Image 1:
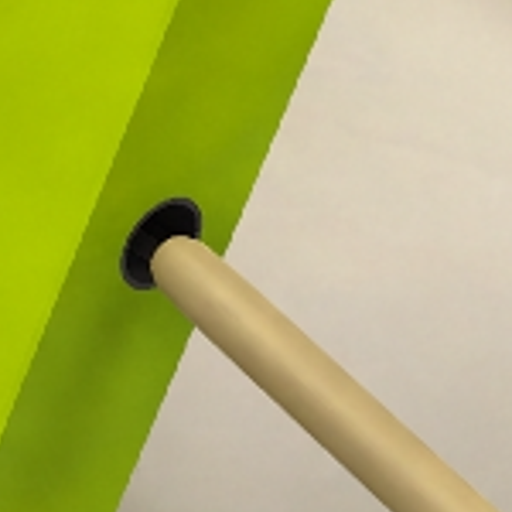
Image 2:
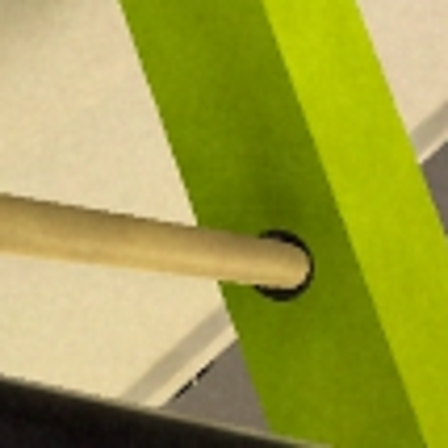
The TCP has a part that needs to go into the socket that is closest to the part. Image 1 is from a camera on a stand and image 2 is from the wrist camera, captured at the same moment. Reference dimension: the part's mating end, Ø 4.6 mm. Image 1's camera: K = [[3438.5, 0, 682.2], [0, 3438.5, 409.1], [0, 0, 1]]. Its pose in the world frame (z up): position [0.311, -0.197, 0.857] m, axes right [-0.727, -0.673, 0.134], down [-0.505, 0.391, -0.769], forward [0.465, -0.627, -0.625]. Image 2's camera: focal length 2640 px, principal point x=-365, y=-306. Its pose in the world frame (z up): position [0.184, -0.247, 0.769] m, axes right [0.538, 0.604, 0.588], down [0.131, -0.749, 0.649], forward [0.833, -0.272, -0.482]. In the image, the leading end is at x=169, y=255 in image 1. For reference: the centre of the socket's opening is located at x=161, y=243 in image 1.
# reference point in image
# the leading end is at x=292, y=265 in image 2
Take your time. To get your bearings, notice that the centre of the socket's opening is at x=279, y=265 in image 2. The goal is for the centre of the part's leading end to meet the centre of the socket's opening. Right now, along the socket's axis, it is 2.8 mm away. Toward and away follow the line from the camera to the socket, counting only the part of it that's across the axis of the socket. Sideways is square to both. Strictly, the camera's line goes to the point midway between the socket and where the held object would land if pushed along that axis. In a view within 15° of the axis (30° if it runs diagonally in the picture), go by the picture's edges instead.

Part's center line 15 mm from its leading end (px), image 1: x=311, y=387
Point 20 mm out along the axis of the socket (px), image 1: x=363, y=392
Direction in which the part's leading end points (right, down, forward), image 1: [-0.68, -0.59, 0.44]
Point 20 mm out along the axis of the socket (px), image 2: x=209, y=275
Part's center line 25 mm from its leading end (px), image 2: x=196, y=251
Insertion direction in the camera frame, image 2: [0.54, 0.13, 0.83]
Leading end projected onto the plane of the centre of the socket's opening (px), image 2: x=301, y=264
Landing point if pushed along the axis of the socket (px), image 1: x=141, y=235
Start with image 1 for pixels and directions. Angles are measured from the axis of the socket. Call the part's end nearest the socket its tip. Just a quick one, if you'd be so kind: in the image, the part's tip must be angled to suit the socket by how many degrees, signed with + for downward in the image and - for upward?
+6°
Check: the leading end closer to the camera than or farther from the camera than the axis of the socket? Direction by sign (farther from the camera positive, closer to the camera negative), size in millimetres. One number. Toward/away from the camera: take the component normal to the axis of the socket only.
-2.3
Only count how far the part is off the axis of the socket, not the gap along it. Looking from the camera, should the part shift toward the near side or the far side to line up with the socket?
Far side
